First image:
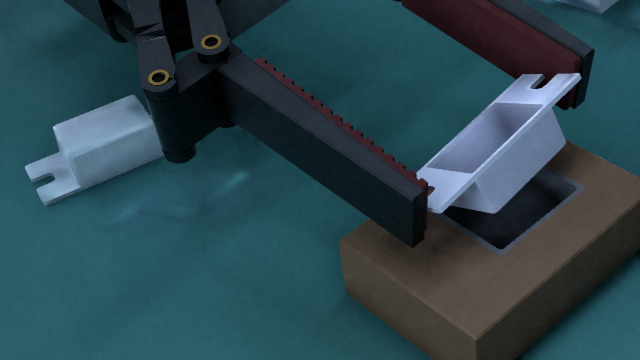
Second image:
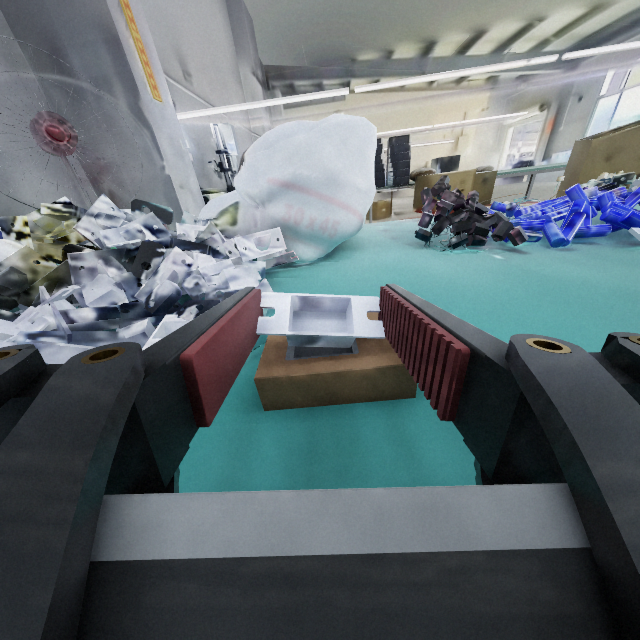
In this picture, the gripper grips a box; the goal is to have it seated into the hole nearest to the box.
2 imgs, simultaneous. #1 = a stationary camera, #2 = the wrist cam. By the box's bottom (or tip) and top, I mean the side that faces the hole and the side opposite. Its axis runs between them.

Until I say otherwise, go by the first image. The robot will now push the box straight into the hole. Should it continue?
No. Tilt the box's top 27° to the right and 11° nearer to the camera, pivoting on its bottom. Then push it straight in.
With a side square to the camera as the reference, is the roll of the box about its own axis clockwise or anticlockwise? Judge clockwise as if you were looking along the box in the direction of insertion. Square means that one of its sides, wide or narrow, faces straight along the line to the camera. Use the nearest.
anticlockwise
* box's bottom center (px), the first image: x=506, y=175
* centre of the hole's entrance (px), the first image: x=507, y=198
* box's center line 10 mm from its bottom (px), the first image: x=491, y=148
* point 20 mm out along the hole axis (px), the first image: x=508, y=148
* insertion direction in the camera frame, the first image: [0.11, 0.74, 0.66]
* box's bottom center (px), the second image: x=319, y=328
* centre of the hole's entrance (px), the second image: x=321, y=341
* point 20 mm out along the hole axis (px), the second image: x=317, y=310
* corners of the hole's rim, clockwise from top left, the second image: x=293, y=332, x=349, y=326, x=355, y=352, x=288, y=358
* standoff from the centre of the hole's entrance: 9.1 mm
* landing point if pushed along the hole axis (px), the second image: x=321, y=342
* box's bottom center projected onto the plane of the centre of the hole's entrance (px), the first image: x=506, y=197
